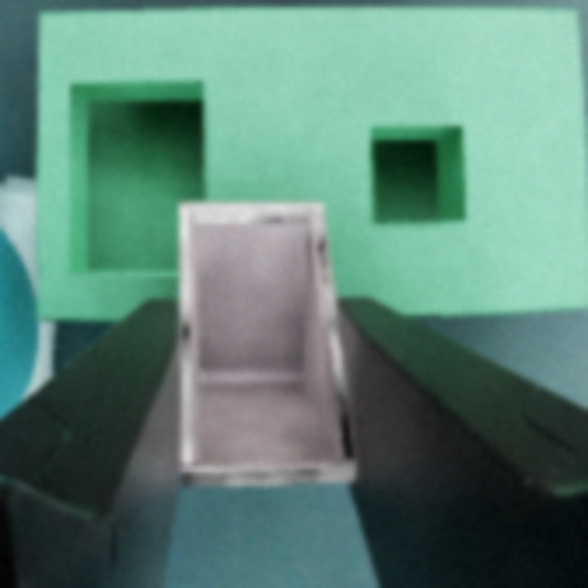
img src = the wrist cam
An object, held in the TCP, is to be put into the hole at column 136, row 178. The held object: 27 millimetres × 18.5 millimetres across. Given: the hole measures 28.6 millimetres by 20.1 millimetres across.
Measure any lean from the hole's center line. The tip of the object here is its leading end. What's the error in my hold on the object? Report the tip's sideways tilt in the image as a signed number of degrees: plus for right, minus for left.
-3°
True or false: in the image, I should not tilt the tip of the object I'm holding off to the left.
True
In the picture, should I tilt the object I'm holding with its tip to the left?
No
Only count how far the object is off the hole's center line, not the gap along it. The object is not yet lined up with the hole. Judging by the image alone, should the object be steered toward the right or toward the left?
Toward the left
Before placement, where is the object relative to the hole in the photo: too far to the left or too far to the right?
It's too far to the right.
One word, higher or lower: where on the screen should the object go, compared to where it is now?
higher
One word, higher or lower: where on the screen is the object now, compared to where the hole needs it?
lower
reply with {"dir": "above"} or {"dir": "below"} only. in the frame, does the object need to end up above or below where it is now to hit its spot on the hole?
{"dir": "above"}
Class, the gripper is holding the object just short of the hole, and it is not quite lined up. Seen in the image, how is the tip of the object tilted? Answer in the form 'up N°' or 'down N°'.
up 9°
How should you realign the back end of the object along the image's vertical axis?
Tilt it up
